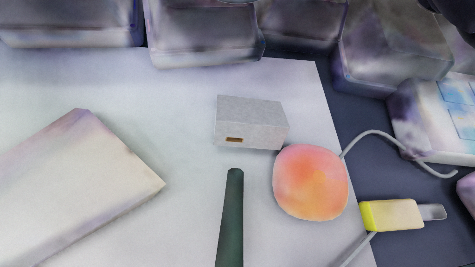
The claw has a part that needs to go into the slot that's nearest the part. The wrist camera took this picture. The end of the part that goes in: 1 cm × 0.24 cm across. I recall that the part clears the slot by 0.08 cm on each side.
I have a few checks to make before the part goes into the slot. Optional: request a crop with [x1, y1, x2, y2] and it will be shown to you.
[170, 100, 300, 230]
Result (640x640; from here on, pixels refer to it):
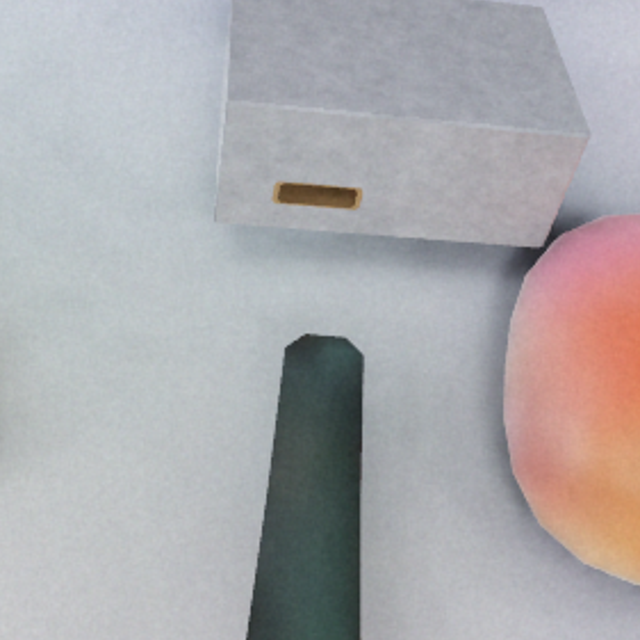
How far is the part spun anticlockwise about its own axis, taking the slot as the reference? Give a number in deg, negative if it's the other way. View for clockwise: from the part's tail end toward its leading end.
+4
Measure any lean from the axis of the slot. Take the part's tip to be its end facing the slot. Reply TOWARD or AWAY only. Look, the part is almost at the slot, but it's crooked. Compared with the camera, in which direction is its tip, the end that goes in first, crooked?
AWAY
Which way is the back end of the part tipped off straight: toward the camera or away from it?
The back end is tipped toward the camera.
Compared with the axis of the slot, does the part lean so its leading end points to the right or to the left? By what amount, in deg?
right, 5°
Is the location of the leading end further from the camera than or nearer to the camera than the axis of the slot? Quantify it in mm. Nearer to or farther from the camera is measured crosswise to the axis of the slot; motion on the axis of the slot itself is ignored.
nearer, 0.3 mm
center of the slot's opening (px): (317, 195)
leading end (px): (324, 341)
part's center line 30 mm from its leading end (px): (310, 537)
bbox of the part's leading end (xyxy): [292, 333, 357, 350]
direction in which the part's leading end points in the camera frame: [0.04, -0.51, 0.86]
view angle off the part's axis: 41°
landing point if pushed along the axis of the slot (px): (317, 194)
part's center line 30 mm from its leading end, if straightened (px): (336, 569)
